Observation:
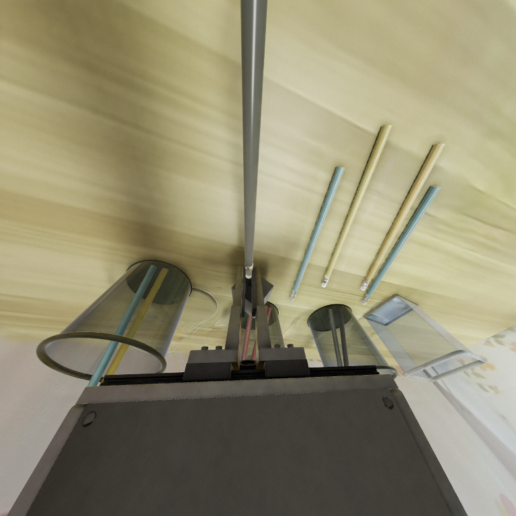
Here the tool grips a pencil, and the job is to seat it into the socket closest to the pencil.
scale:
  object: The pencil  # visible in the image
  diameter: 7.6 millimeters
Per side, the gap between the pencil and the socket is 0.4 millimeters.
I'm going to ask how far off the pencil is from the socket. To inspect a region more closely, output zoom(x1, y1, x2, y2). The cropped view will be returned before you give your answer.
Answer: zoom(190, 210, 290, 310)
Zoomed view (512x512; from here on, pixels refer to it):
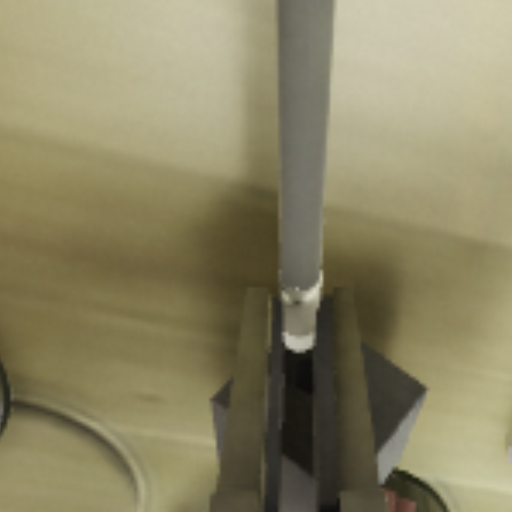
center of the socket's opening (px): (311, 375)
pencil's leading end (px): (299, 338)
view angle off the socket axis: 26°
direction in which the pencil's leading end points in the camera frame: [-0.06, 0.59, 0.80]
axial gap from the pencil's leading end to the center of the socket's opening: 18.0 mm
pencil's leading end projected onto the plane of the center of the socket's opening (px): (296, 378)
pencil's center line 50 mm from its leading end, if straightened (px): (313, 172)
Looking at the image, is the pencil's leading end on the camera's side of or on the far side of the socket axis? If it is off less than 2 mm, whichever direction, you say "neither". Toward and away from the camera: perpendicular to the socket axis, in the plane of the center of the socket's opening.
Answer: neither
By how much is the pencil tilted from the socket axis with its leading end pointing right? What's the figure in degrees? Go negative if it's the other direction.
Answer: 2
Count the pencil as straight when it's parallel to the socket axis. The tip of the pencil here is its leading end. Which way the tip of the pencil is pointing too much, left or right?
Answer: It points too much to the right.
